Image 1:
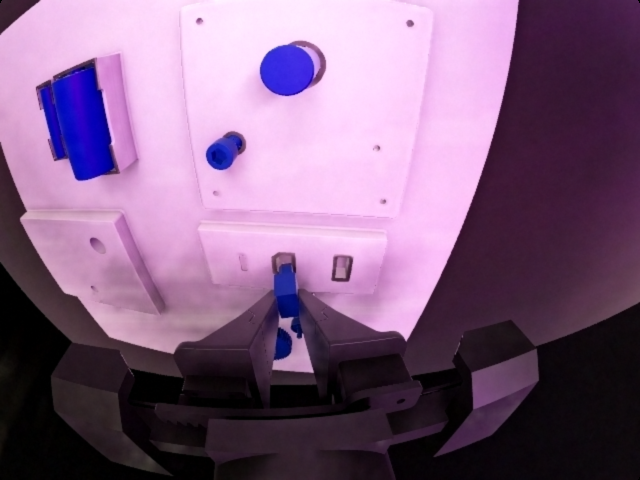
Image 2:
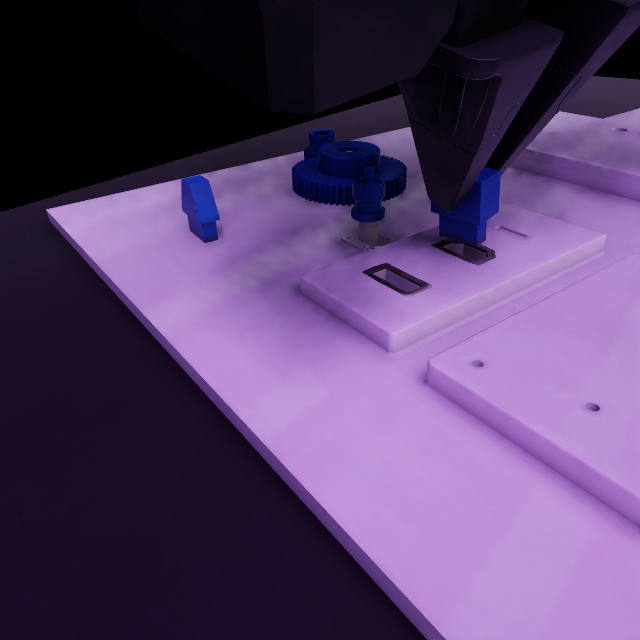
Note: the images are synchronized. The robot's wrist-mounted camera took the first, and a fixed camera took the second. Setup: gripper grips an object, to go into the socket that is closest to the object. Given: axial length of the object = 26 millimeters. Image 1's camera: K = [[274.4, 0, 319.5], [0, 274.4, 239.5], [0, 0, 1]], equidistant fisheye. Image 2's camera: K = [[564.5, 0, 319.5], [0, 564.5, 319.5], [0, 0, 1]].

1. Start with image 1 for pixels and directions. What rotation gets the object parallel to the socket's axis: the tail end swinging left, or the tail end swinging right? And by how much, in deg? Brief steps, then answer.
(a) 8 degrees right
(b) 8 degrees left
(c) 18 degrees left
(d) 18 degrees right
Leading end at [287, 273]
20 mm back along its center line: [288, 298]
If it were straight, that would be at [283, 298]
The difference has a component of 5.0 px right
At about 1.75 px/mm, that's 5.0 / 1.75 = 2.9 mm
Its tail end leans asin(2.9 / 20) = 8° that way, so its leading end points left
Final answer: b
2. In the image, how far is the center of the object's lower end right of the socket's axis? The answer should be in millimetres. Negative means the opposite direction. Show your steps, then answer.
Leading end at [287, 273], socket at [283, 266]
Gap along the axis ≈ 6.4 mm
Pushed straight in, it lands at [288, 265]
Its miss has a component of 4.4 px right
Scale that way ≈ 1.56 px/mm
Offset = 4.4 / 1.56 = 2.8 mm
Final answer: 2.8
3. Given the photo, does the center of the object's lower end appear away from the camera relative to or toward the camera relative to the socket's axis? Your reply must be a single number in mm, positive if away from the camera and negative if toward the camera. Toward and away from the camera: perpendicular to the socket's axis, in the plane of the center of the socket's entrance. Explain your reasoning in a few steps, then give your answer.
Image 1: leading end at [287, 273], socket at [283, 266]
Image 2: leading end at [463, 236], socket at [466, 249]
Let g be the gap along the axis, d the offset away from image 1's camera, and s the offset to the right in image 1
s ≈ 2.8 mm
In image 1 it looks 4.0 mm out along the axis: 0.71 g + 0.7 d - 0.01 s = 4.0
In image 2 it looks -1.6 mm across the axis (right is positive): -0.67 d - 0.74 s = -1.6
Solving: g = 6.4 mm, d = -0.7 mm
Final answer: -0.7
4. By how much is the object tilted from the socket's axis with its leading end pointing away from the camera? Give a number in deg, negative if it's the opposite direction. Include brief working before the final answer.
Leading end at [287, 273]
20 mm back along its center line: [288, 298]
If it were straight, that would be at [283, 298]
The difference has a component of 0.7 px toward the camera
At about 1.08 px/mm, that's 0.7 / 1.08 = 0.6 mm
Its tail end leans asin(0.6 / 20) = 2° that way, so its leading end points away from the camera
Final answer: 2
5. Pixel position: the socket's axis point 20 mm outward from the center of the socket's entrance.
[279, 289]
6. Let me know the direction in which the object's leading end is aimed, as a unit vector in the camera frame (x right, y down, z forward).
[-0.12, -0.62, 0.78]
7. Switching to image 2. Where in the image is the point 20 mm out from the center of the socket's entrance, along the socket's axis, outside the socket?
[472, 199]
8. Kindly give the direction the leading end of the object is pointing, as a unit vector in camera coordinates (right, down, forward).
[0.14, 0.79, 0.60]
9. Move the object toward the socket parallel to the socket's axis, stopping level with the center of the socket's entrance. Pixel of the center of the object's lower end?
[462, 252]
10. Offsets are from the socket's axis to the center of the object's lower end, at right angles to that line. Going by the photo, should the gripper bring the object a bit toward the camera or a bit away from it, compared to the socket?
A bit away from the camera, 2.4 mm.
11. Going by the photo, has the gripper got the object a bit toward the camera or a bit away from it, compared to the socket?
A bit toward the camera, 2.4 mm.
